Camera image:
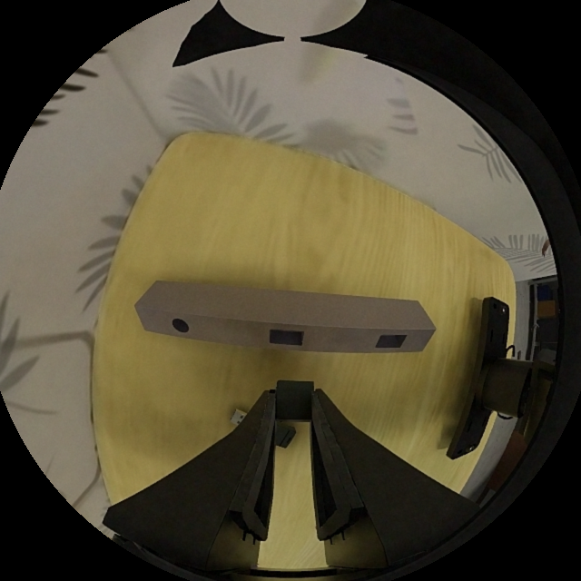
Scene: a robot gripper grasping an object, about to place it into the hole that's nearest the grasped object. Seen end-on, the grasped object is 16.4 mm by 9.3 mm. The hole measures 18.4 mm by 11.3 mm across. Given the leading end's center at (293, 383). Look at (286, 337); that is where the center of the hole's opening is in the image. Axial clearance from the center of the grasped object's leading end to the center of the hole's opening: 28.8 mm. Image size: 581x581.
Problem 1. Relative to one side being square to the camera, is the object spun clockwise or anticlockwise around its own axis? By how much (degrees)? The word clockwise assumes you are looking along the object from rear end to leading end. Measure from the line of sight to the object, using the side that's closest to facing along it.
10° clockwise

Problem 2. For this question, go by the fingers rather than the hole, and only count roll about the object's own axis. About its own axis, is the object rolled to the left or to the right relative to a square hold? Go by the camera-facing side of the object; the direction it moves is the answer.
right

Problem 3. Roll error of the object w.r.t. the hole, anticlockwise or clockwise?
clockwise

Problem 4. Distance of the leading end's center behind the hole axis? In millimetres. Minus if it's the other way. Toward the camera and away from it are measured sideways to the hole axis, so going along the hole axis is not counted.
0.0

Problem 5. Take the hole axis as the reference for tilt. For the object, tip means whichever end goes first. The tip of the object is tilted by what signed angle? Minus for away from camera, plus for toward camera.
+14°

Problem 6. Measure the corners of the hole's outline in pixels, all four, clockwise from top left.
(269, 328), (304, 331), (301, 345), (269, 343)

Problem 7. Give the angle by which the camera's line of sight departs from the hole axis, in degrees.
47

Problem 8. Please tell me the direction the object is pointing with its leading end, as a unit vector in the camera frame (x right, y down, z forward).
[0.01, -0.74, 0.68]

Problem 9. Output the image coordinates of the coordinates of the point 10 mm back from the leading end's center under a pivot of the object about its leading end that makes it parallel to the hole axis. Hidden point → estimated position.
(293, 402)

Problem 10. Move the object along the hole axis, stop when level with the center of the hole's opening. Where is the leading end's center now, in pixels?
(294, 338)
